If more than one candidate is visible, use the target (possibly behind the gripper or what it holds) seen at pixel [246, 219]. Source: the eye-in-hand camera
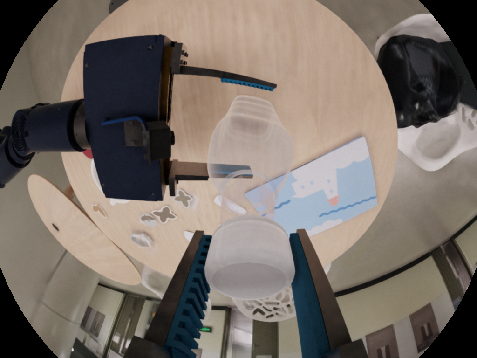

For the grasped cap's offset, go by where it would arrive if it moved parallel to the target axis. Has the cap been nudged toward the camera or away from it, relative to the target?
Away from it
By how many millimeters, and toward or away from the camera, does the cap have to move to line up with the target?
1.6 mm toward the camera.
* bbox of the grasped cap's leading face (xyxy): [214, 212, 286, 262]
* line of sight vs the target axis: 47 deg
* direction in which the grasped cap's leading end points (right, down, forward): [0.06, -0.43, 0.90]
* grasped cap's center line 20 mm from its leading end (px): (249, 279)
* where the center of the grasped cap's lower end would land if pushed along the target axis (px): (250, 221)
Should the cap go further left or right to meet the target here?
left
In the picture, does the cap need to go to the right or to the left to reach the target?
It needs to go to the left.
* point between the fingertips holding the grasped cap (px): (250, 247)
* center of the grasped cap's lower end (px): (250, 241)
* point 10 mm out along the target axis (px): (245, 235)
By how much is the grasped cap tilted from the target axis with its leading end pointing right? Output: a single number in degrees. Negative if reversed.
0
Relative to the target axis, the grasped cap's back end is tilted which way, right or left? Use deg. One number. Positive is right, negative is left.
0
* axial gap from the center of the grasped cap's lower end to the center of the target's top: 11.7 mm
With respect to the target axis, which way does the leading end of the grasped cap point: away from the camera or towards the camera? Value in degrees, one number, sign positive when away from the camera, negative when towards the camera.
+8
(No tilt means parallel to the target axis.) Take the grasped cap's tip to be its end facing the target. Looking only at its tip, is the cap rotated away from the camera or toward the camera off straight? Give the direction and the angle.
Away from the camera, 8°
